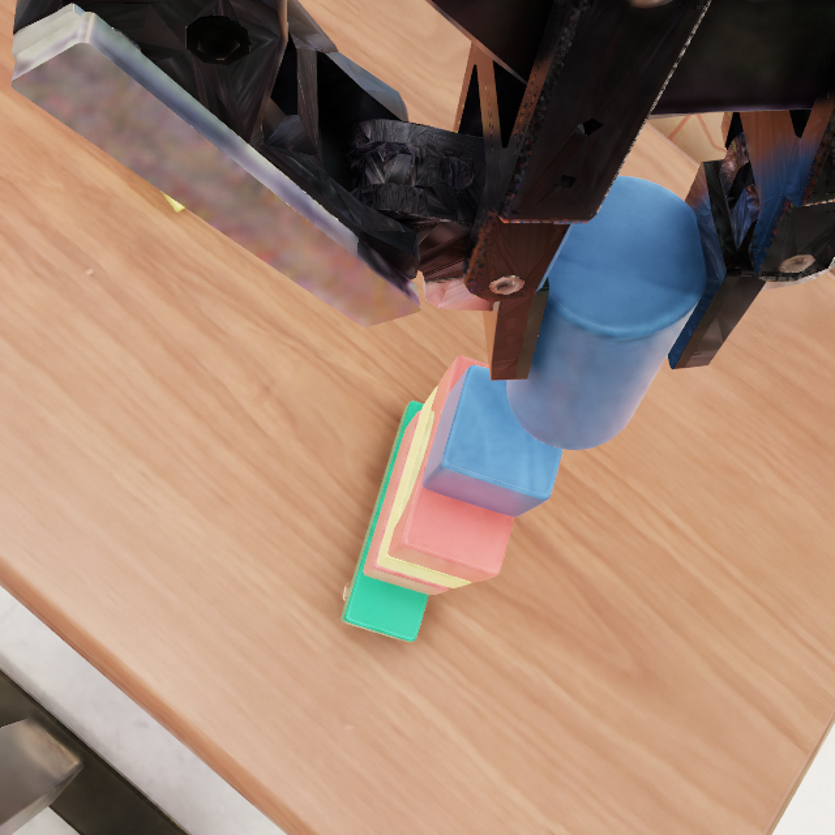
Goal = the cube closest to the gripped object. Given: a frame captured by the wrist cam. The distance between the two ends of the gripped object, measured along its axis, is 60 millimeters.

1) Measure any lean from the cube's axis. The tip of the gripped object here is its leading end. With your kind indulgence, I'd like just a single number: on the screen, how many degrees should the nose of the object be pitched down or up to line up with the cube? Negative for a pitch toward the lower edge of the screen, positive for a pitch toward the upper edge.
+4°

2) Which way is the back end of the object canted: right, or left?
It's canted left.

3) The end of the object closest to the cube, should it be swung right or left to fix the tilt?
It should be swung left.

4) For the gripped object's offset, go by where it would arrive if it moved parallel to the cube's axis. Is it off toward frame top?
Yes

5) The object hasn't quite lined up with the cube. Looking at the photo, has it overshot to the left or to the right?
It has overshot to the right.

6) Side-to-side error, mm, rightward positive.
6.6 mm
